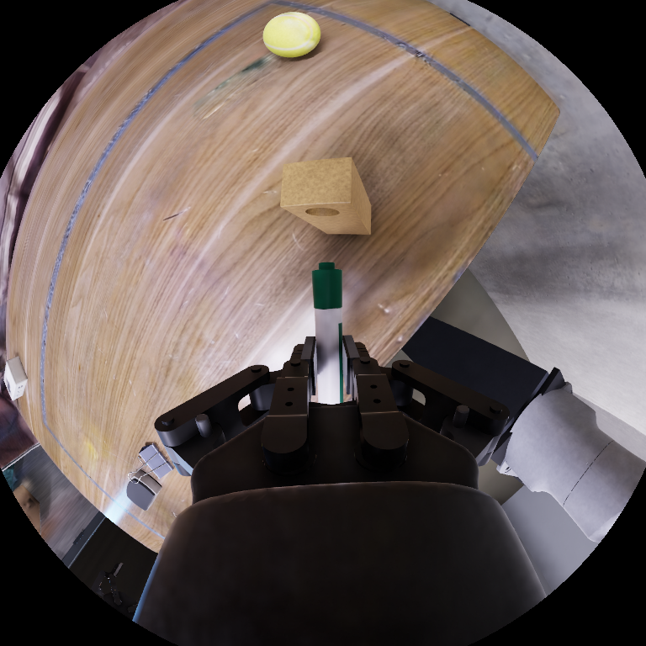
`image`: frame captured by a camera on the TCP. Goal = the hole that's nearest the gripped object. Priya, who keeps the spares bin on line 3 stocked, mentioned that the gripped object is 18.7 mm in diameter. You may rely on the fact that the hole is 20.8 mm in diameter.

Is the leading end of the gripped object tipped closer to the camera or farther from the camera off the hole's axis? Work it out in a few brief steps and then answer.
If it were straight, the gripped object would be seen about 87° from end-on
It's seen about 83° from end-on
Its back end leans 87 - 83 = 4° closer to the camera, so its leading end points farther from the camera
Answer: Farther
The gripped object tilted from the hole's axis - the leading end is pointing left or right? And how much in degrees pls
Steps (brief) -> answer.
Leading end at (326, 262)
50 mm back along its center line: (329, 344)
If it were straight, that would be at (323, 343)
The difference has a component of 5.8 px right
At about 1.6 px/mm, that's 5.8 / 1.6 = 3.6 mm
Its back end leans asin(3.6 / 50) = 4° that way, so its leading end points left
Answer: Left, 4°
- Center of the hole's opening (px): (322, 212)
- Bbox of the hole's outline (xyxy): [305, 207, 339, 216]
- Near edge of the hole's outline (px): (322, 207)
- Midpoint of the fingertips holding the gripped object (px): (329, 353)
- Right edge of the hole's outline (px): (339, 213)
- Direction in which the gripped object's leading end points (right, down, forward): [-0.03, -0.99, -0.13]
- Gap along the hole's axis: 31.4 mm
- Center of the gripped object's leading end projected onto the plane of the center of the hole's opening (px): (328, 212)
